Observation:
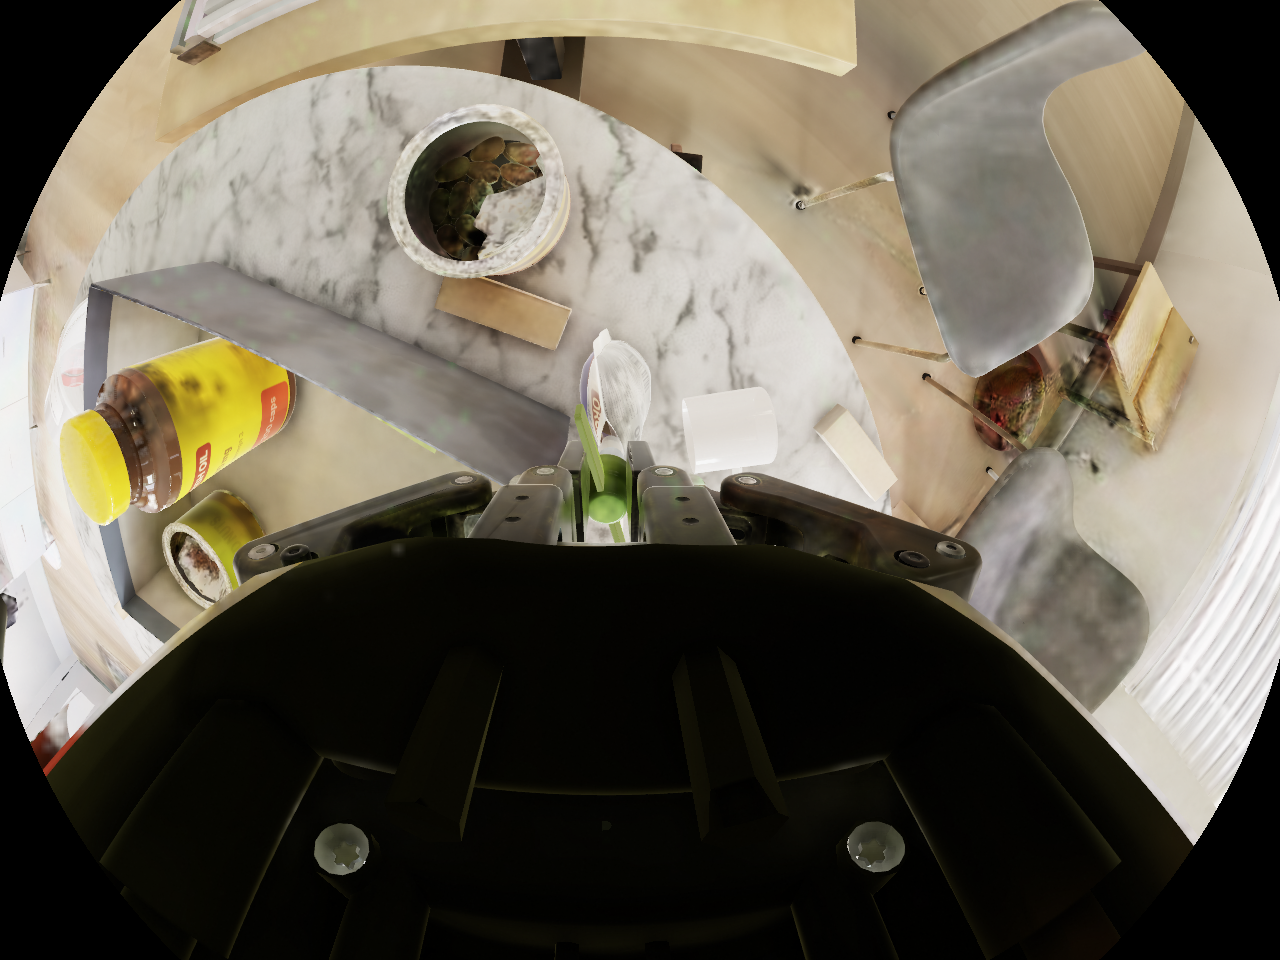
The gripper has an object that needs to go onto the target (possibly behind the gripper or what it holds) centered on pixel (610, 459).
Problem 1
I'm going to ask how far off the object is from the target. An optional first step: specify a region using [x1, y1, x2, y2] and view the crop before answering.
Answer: [550, 430, 660, 540]
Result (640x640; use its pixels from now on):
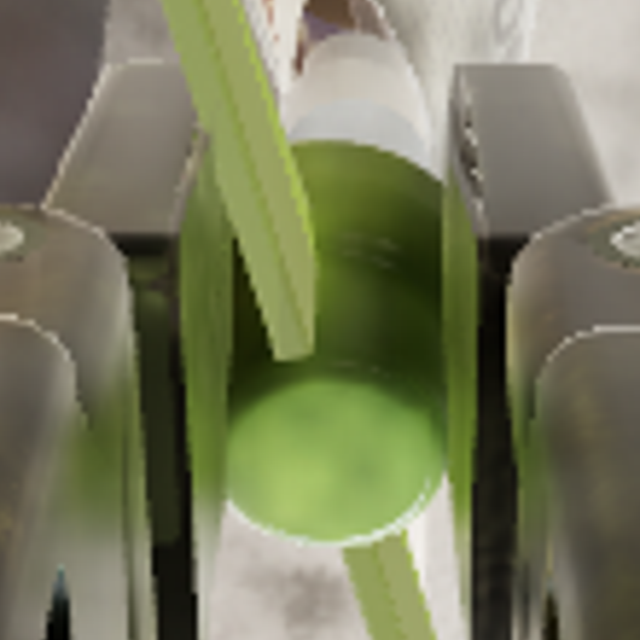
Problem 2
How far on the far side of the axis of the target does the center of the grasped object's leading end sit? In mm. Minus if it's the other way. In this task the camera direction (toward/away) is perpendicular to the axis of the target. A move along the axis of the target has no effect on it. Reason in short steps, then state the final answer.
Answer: Leading end at (328, 246), target at (353, 172)
Gap along the axis ≈ 10.8 mm
Pushed straight on, it lands at (327, 176)
Its miss has a component of 2.9 px away from the camera
Scale that way ≈ 14.7 px/mm
Offset = 2.9 / 14.7 = 0.2 mm
=> 0.2
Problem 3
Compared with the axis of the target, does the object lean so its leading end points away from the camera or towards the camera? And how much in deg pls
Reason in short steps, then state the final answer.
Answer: Leading end at (328, 246)
20 mm back along its center line: (323, 459)
If it were straight, that would be at (331, 402)
The difference has a component of 59.1 px away from the camera
At about 16.73 px/mm, that's 59.1 / 16.73 = 3.5 mm
Its tail end leans asin(3.5 / 20) = 10° that way, so its leading end points towards the camera
=> towards, 10°
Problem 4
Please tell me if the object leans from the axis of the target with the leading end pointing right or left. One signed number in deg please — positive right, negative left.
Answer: 2
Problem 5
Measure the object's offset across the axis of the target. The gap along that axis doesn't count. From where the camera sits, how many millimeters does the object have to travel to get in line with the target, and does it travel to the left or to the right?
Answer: 1.6 mm, to the right
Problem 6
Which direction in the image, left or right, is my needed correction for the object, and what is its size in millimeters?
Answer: Right, 1.6 mm
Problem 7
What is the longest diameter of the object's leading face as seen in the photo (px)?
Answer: 289 px
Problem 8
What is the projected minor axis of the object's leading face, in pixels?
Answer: 236 px
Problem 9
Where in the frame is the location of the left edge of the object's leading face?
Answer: (183, 248)
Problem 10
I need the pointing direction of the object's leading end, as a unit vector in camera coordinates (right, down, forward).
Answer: [-0.04, -0.58, 0.82]
